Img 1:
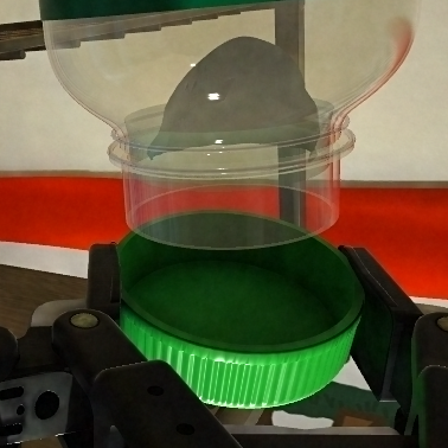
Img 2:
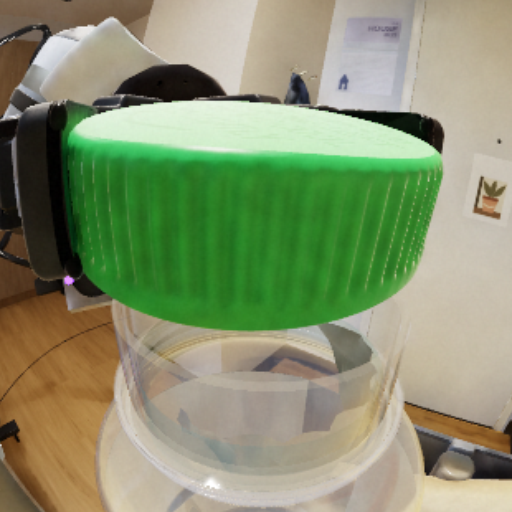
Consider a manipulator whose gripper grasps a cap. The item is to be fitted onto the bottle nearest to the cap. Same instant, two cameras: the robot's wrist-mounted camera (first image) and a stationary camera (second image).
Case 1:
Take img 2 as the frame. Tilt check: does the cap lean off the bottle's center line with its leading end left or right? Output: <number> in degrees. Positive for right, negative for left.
+1
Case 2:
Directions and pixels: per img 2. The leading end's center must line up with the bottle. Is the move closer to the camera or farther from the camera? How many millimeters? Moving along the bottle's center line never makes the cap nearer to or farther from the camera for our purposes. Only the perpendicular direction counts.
closer, 5.9 mm
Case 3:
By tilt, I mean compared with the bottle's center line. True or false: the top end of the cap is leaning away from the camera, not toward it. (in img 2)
False
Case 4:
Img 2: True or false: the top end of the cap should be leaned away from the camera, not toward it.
True
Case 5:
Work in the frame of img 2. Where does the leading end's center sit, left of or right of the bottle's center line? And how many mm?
left, 3.3 mm
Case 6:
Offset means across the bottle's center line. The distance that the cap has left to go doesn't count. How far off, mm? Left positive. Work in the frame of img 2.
3.3 mm
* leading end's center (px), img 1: x=233, y=268
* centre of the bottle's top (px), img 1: x=229, y=212
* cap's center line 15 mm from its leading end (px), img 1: x=226, y=318
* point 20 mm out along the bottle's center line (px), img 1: x=232, y=287
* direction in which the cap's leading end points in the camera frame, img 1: [0.01, -0.88, -0.48]
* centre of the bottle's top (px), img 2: x=262, y=290
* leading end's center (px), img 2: x=249, y=212
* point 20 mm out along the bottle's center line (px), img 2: x=274, y=169
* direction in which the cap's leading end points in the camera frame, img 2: [-0.18, 0.84, 0.51]
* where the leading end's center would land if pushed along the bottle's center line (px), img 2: x=244, y=275
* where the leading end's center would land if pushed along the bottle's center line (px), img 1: x=231, y=221
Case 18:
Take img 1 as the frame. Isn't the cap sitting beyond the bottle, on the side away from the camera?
No
